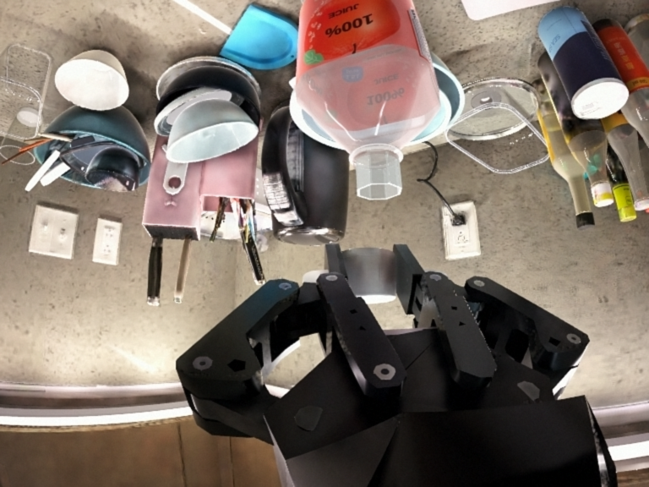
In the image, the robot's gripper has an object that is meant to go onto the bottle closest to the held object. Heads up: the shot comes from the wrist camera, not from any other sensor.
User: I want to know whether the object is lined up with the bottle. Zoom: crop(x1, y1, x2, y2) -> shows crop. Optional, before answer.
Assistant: crop(290, 140, 460, 310)
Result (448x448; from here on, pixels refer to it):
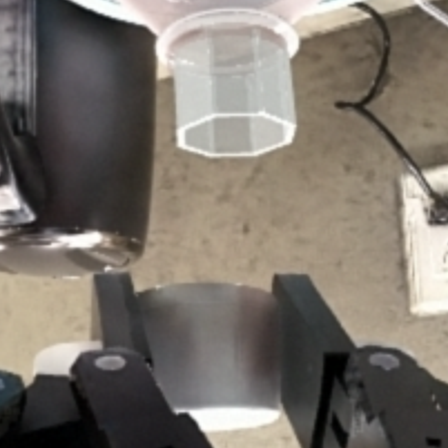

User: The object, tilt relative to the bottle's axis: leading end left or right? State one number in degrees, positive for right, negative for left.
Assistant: -1

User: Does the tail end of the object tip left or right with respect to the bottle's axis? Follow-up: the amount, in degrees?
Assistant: Right, 1 degree

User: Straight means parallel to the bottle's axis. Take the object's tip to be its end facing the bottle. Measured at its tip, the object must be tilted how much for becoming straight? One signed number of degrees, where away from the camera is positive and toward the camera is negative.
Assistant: -5°

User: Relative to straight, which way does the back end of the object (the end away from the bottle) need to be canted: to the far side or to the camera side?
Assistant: Far side
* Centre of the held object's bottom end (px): (197,304)
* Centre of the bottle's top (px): (235,136)
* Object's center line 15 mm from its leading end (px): (199,378)
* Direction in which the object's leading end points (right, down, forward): [0.00, -0.95, 0.31]
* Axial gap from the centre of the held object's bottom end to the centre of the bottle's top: 37.0 mm
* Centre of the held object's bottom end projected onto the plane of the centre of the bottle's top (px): (190,133)
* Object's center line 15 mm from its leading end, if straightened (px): (199,379)
